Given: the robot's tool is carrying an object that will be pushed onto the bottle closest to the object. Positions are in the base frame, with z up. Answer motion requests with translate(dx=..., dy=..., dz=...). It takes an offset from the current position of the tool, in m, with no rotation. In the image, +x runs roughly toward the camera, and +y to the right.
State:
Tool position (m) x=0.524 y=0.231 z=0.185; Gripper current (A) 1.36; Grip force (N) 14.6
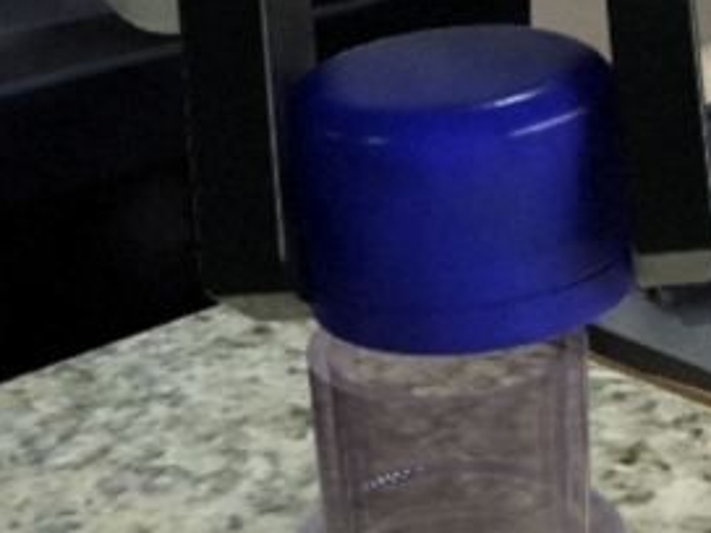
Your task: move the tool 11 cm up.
translate(dx=0.000, dy=0.000, dz=0.110)
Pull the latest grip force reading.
14.6 N
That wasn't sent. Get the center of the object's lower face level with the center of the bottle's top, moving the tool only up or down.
translate(dx=0.000, dy=0.000, dz=-0.005)
